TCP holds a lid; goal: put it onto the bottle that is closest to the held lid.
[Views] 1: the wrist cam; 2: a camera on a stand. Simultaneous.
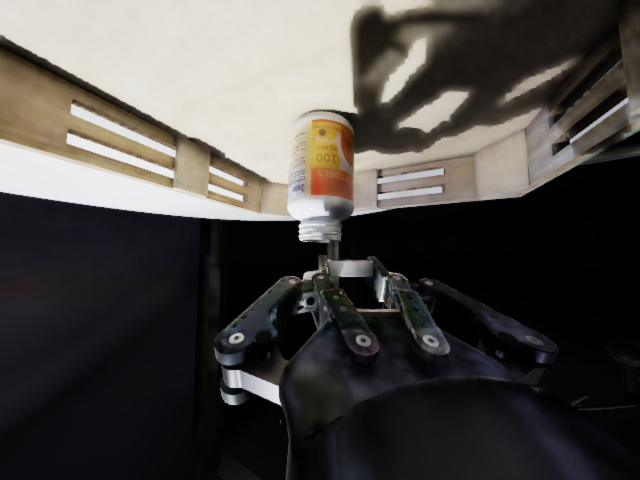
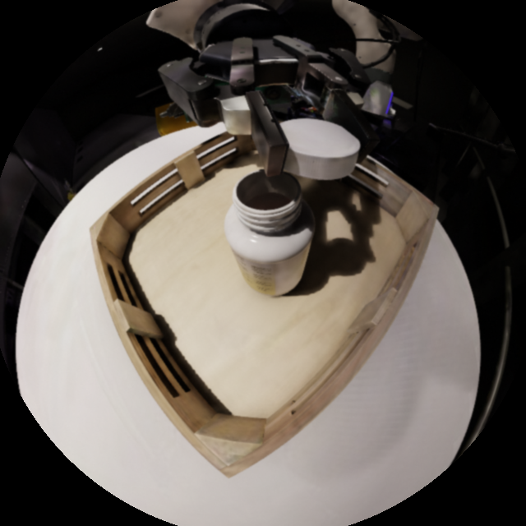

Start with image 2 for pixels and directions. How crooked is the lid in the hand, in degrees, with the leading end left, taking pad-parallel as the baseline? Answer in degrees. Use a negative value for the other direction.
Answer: 0

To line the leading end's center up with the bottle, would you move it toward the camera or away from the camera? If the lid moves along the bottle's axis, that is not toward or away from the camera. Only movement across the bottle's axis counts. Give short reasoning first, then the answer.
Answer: Image 2: leading end at (314, 154), bottle at (266, 187)
Image 1: leading end at (348, 260), bottle at (320, 240)
Let g be the gap along the axis, d the offset away from image 2's camera, and s the offset to the right in image 2
s ≈ 22.5 mm
In image 2 it looks 15.6 mm out along the axis: 0.76 g + 0.65 d - 0.1 s = 15.6
In image 1 it looks 16.2 mm out along the axis: 1.0 g - 0.07 d + 0.03 s = 16.2
Solving: g = 16.1 mm, d = 8.6 mm
=> Toward

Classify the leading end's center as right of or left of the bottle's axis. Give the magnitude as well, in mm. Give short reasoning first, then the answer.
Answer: Leading end at (314, 154), bottle at (266, 187)
Gap along the axis ≈ 16.1 mm
Pushed straight on, it lands at (310, 179)
Its miss has a component of 43.8 px right
Scale that way ≈ 1.95 px/mm
Offset = 43.8 / 1.95 = 22.5 mm
=> 22.5 mm right
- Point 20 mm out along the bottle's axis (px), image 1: (319, 264)
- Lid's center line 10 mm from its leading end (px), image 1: (348, 272)
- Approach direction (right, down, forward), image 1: [0.01, -1.00, 0.08]
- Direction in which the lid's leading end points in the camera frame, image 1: [0.02, -1.00, 0.07]
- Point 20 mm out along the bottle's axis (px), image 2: (264, 154)
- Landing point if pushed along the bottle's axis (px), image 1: (348, 241)

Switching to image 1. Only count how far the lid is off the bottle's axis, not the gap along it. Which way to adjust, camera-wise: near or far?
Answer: Near.

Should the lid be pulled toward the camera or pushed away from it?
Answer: pulled
